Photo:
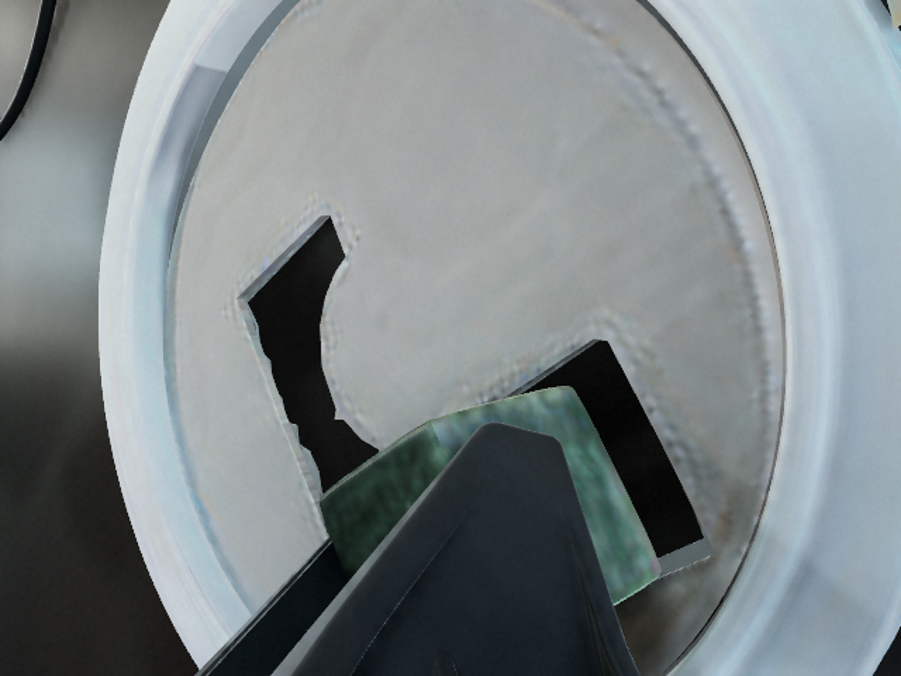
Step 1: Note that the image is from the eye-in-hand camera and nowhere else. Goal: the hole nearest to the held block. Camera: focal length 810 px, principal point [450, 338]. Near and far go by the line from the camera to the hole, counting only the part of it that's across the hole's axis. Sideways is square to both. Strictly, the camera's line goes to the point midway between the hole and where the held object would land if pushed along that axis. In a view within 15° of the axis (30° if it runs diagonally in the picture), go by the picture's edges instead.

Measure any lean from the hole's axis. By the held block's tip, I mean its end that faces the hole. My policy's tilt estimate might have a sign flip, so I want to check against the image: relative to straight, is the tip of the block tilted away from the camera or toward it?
The tip is tilted toward the camera.
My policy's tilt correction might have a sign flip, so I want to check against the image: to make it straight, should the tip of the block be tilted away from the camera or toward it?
The tip should be tilted away from the camera.
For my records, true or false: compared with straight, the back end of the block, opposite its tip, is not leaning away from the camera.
False
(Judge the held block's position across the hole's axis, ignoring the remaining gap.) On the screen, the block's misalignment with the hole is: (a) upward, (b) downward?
(b) downward
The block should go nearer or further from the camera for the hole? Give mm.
Nearer, 2 mm.
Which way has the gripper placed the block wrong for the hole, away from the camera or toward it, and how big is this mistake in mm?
Away from the camera, 2 mm.
